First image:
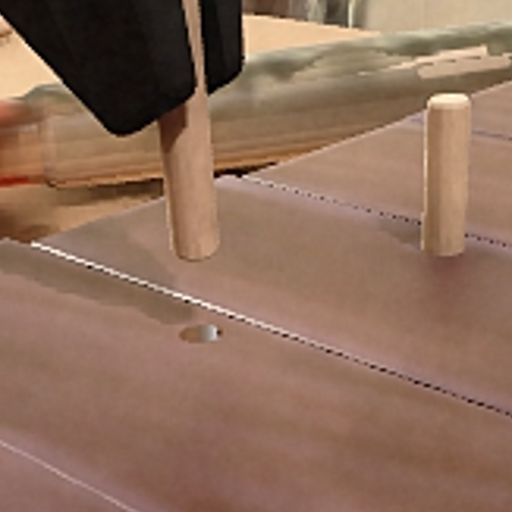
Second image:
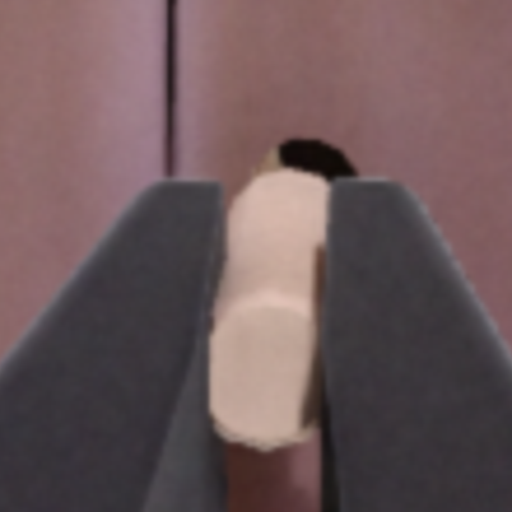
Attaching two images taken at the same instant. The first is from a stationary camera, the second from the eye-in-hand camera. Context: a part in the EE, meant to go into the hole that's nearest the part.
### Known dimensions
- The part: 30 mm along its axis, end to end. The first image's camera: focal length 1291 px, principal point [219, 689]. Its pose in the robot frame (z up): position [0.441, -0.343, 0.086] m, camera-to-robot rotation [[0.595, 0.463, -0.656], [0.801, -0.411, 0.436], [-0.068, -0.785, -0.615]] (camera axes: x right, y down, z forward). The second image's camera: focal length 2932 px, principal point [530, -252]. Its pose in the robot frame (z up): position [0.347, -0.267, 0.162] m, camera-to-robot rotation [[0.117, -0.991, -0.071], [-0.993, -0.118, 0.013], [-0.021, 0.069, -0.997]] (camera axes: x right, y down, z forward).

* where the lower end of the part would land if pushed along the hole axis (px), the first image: [202, 336]
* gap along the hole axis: 10 mm

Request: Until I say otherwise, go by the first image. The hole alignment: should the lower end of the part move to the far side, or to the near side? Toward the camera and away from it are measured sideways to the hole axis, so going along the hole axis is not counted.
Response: far side

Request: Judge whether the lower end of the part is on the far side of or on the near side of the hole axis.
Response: near side
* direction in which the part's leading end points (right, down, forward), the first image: [0.08, 0.72, 0.69]
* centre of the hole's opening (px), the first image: [200, 333]
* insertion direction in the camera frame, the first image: [0.07, 0.79, 0.62]

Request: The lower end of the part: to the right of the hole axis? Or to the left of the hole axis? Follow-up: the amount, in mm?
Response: 0 mm
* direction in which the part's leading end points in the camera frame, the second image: [-0.06, 0.00, 1.00]

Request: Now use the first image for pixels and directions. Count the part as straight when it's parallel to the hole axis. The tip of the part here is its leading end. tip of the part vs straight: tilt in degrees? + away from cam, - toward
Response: +6°
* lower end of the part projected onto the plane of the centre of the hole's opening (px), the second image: [311, 179]
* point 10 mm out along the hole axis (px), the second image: [282, 243]
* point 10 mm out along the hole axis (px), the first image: [194, 253]
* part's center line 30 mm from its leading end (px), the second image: [266, 372]
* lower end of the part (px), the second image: [289, 229]
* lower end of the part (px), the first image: [195, 251]
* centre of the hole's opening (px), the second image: [304, 194]
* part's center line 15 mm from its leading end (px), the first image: [183, 122]
